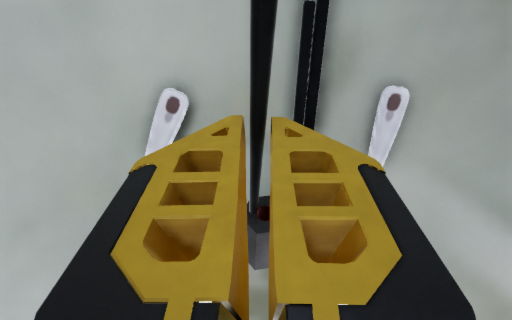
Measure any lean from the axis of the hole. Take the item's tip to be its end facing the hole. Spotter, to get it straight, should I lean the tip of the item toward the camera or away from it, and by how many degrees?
Toward the camera, 7.3°
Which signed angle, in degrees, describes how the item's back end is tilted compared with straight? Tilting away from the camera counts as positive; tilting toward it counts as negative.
-7.3°
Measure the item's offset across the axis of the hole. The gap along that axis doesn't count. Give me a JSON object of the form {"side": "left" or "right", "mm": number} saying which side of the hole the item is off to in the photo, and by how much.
{"side": "left", "mm": 6.3}
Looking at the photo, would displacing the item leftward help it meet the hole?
No
